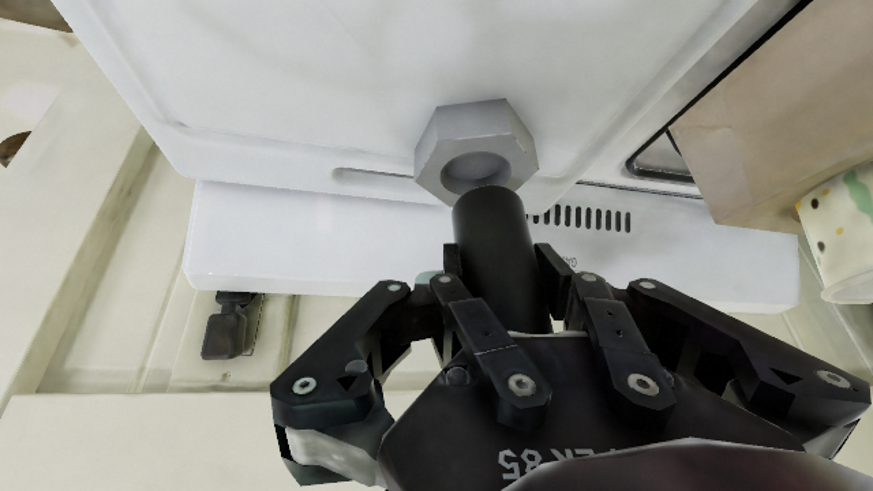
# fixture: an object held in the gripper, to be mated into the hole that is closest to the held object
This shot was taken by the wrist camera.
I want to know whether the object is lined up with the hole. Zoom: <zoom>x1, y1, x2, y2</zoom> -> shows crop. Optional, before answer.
<zoom>320, 90, 590, 360</zoom>
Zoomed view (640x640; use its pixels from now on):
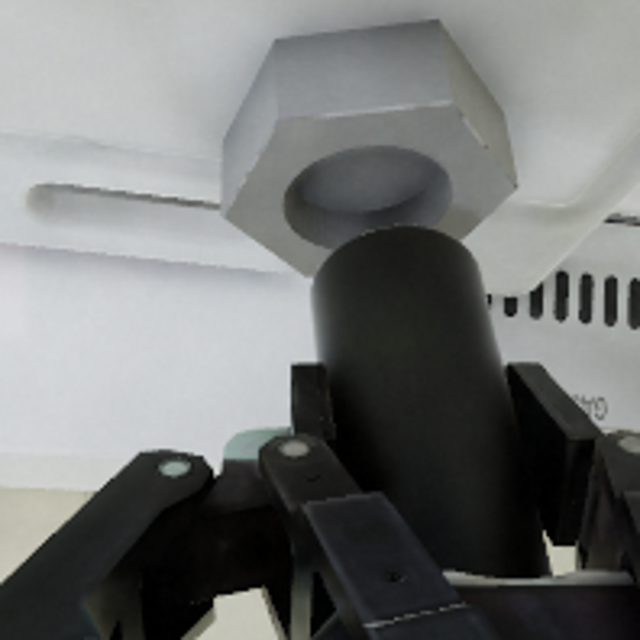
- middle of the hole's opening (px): (367, 204)
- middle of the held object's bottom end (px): (394, 289)
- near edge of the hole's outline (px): (360, 146)
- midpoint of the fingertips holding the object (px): (410, 402)
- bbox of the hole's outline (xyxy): [282, 146, 452, 252]
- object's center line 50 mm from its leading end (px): (421, 459)
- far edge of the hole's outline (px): (372, 251)
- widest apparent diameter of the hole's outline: 171 px
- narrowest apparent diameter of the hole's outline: 104 px
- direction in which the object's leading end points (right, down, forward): [-0.01, -0.75, 0.66]
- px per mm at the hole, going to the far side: 2.4
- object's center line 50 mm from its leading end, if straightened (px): (414, 488)
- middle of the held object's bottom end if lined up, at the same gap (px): (375, 291)
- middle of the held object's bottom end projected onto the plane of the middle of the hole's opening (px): (385, 201)
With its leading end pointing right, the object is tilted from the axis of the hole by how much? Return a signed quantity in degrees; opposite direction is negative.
-2
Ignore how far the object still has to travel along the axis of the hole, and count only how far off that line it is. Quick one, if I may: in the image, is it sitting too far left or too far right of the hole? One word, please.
right
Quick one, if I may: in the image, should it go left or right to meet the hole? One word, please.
left
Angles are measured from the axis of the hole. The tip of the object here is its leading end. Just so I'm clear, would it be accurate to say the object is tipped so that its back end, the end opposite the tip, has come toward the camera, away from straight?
Yes
